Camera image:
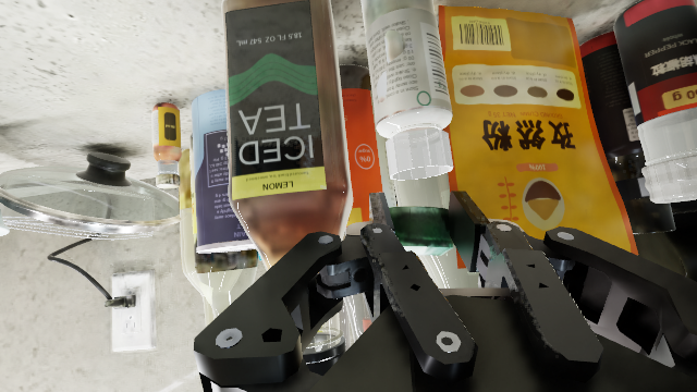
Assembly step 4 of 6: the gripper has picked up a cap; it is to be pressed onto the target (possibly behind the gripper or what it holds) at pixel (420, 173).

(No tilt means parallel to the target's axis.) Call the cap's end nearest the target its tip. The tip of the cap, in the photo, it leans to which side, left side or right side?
right
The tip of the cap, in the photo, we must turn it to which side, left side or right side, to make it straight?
left
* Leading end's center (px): [412, 210]
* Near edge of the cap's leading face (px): [411, 205]
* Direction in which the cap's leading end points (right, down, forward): [0.01, -0.99, 0.15]
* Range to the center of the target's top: 19.0 cm
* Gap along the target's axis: 19.2 mm
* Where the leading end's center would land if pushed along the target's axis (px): [407, 174]
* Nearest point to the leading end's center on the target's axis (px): [425, 209]
